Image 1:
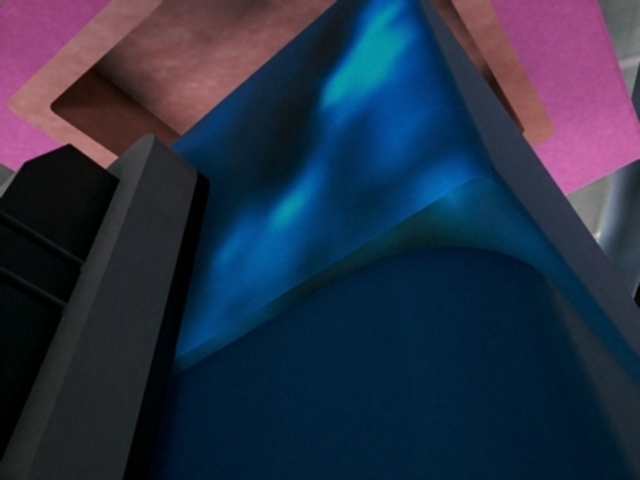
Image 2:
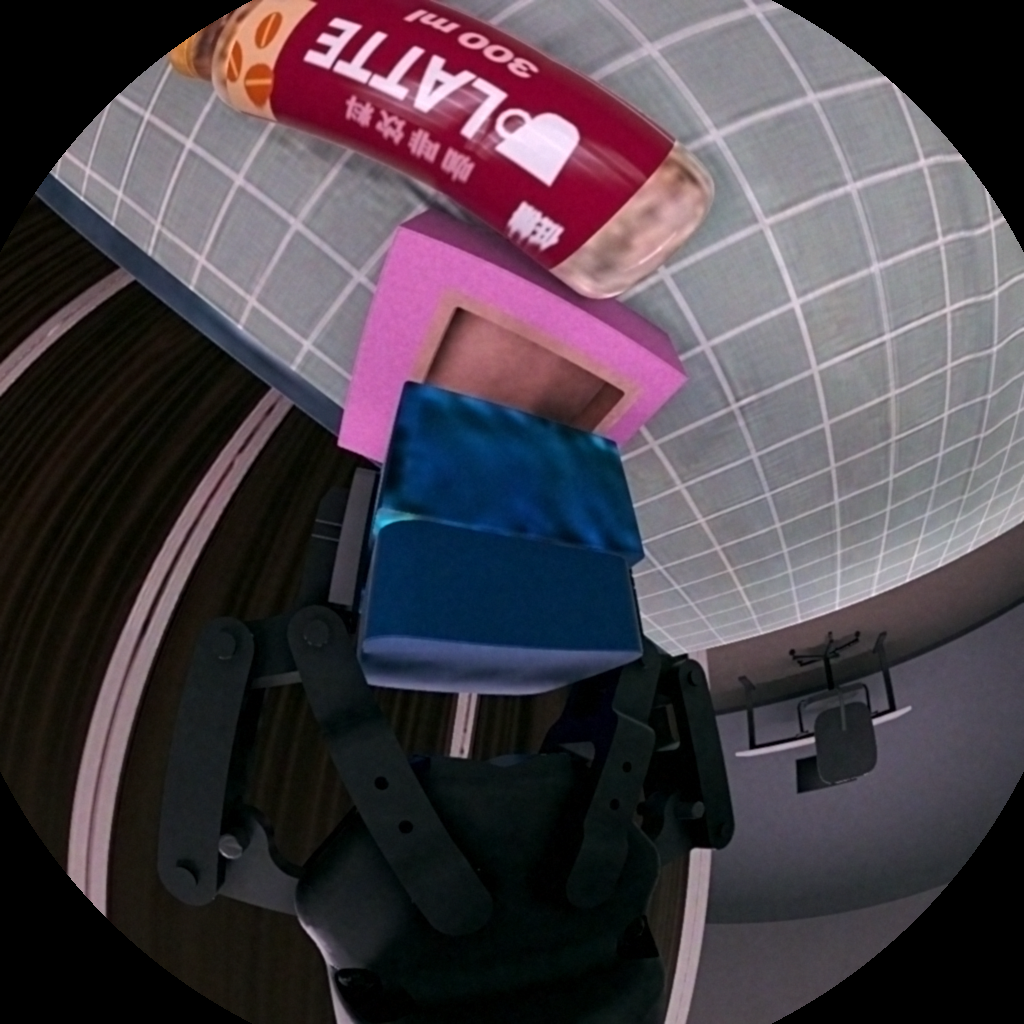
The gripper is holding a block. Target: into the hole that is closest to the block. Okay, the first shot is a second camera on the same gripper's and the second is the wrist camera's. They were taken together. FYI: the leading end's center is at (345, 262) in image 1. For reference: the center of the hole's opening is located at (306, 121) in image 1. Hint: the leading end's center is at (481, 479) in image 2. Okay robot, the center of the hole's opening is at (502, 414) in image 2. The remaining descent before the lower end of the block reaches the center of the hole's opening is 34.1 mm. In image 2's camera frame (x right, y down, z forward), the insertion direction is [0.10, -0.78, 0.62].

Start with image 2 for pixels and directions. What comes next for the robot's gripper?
Tilt the block's rear end 9° to the left and 3° toward the viewer, pivoting on its leading end. Twist it 3° clockwise, as seen from its rear end. Move the block 2.9 mm to the right. Then push it straight in.
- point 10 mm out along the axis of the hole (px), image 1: (311, 155)
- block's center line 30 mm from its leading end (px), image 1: (359, 445)
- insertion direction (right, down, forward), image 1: [-0.11, -0.76, 0.64]
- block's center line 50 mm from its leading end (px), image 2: (481, 633)
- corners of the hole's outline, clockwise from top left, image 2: (455, 305), (626, 392), (536, 494), (399, 437)
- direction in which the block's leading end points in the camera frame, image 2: [-0.04, -0.83, 0.56]
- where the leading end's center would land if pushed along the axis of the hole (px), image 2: (495, 414)
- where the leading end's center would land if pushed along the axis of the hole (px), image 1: (320, 125)
